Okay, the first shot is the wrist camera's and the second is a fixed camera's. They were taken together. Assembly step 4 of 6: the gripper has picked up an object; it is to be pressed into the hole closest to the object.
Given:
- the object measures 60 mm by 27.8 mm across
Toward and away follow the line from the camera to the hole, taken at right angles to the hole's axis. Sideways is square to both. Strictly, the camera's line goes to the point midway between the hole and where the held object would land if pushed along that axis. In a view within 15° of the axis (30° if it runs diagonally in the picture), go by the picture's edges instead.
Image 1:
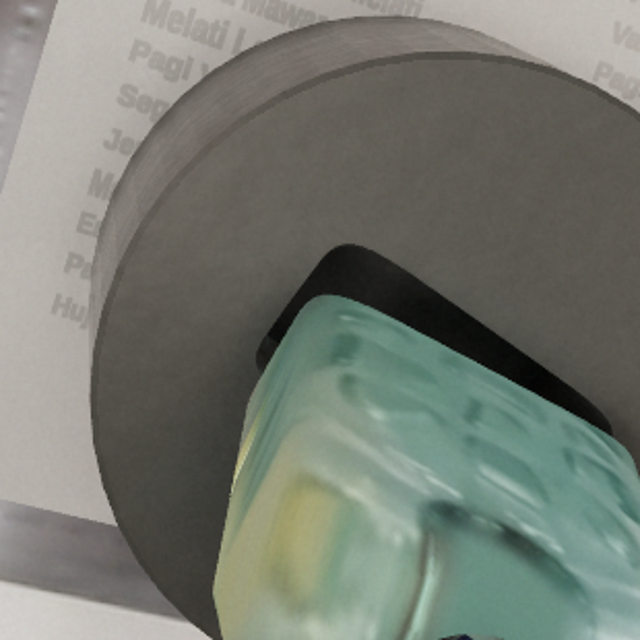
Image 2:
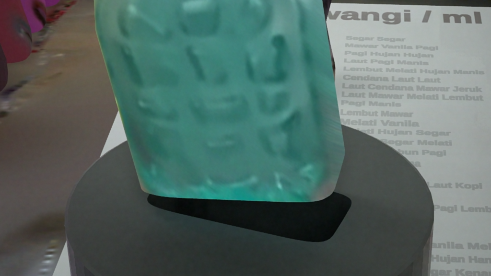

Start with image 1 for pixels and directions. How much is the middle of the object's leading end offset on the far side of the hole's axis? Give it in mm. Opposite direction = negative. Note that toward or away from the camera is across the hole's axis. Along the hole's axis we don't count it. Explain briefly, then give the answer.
Image 1: leading end at (442,435), hole at (440,399)
Image 2: leading end at (243,173), hole at (248,200)
Let g be the gap along the axis, d the offset away from image 1's camera, and s the offset to the right in image 1
s ≈ -2.7 mm
In image 1 it looks 5.1 mm out along the axis: 0.38 g + 0.92 d + 0.01 s = 5.1
In image 2 it looks 8.2 mm out along the axis: 0.83 g - 0.4 d + 0.38 s = 8.2
Solving: g = 11.5 mm, d = 0.8 mm
Answer: 0.8
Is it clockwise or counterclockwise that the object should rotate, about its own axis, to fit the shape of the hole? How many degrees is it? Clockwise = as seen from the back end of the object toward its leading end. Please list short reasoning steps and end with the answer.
Across its leading end, its midline runs from (277,349) to (599,517)
Matched to the hole, that would run from (291,328) to (585,535)
So it's rolled about 8° counterclockwise
Answer: clockwise, 8°
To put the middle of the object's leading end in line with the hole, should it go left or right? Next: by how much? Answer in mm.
right, 2.7 mm
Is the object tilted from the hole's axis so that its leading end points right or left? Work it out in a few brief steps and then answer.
Leading end at (442,435)
50 mm back along its center line: (457,594)
If it were straight, that would be at (522,567)
The difference has a component of 69.2 px left
At about 7.71 px/mm, that's 69.2 / 7.71 = 9.0 mm
Its back end leans asin(9.0 / 50) = 10° that way, so its leading end points right
Answer: right
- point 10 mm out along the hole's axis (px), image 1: (453,419)
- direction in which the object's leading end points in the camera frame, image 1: [-0.04, -0.40, 0.92]
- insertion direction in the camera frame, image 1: [-0.21, -0.33, 0.92]
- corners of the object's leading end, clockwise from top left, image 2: (165,142), (348,147), (330,207), (137,198)
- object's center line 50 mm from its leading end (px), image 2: (212,33)
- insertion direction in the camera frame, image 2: [0.02, 0.86, 0.51]
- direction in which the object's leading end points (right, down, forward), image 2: [0.17, 0.79, 0.59]
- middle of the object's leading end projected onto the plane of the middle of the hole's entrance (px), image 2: (244,204)
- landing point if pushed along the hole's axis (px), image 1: (428,411)
